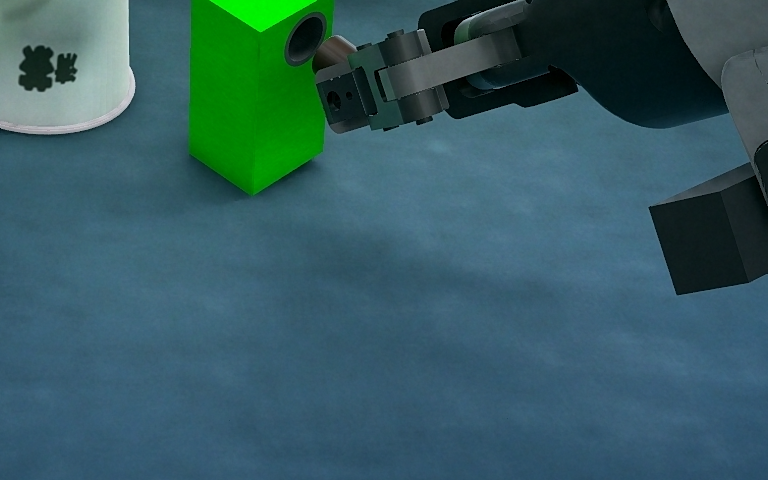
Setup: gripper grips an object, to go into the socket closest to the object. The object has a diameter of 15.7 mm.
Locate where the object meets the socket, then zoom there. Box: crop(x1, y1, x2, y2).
crop(250, 0, 350, 100)
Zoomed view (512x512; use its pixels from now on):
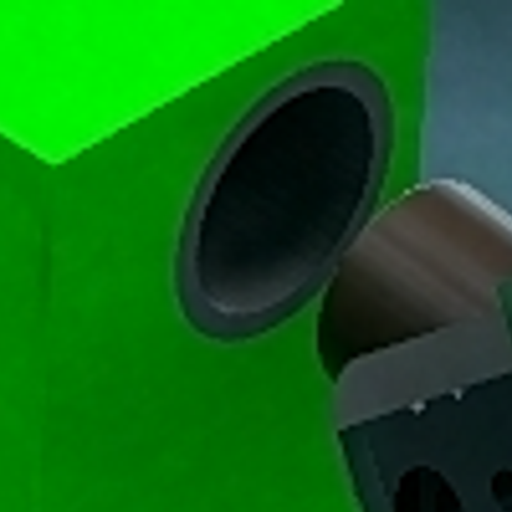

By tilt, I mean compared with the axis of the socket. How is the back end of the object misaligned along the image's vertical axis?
Tilted down

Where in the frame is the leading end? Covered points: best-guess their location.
x=403, y=285

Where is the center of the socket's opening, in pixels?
x=285, y=200

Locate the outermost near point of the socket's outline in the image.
x=226, y=164

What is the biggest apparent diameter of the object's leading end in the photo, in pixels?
240 px

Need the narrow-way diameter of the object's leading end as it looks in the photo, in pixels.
137 px

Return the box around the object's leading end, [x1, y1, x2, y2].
[314, 178, 492, 391]

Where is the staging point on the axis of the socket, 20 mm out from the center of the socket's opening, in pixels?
x=506, y=339

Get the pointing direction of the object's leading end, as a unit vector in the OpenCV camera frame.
[-0.68, -0.52, 0.51]

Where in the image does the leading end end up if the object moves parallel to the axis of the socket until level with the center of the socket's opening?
x=285, y=211
